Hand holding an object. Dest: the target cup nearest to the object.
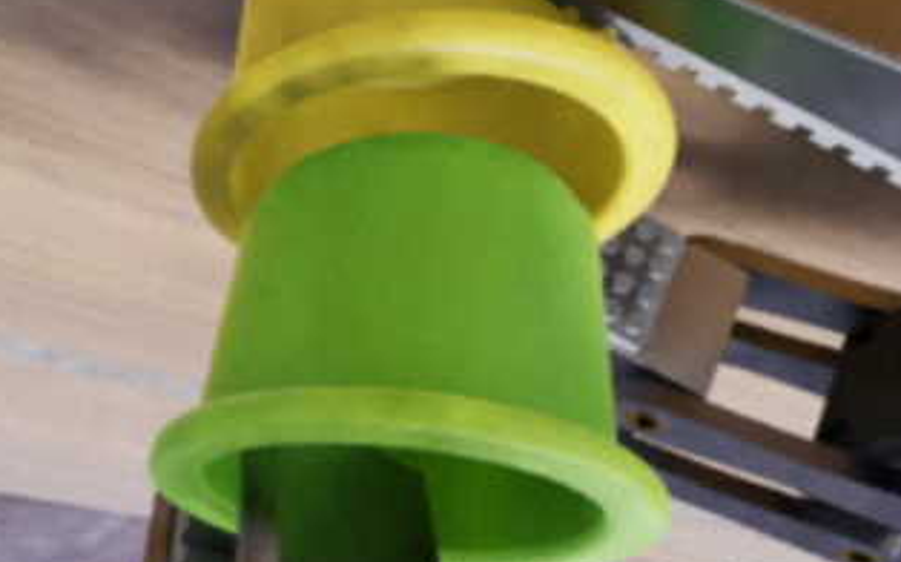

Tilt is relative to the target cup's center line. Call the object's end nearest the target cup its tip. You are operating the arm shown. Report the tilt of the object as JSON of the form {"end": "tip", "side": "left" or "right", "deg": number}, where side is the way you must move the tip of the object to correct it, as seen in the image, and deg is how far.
{"end": "tip", "side": "left", "deg": 4}

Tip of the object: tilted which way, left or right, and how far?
4° to the right

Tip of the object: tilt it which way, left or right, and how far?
4° to the left

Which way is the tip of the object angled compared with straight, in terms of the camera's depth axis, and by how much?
Away from the camera, 6°

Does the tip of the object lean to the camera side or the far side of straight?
It leans to the far side, by 6°.
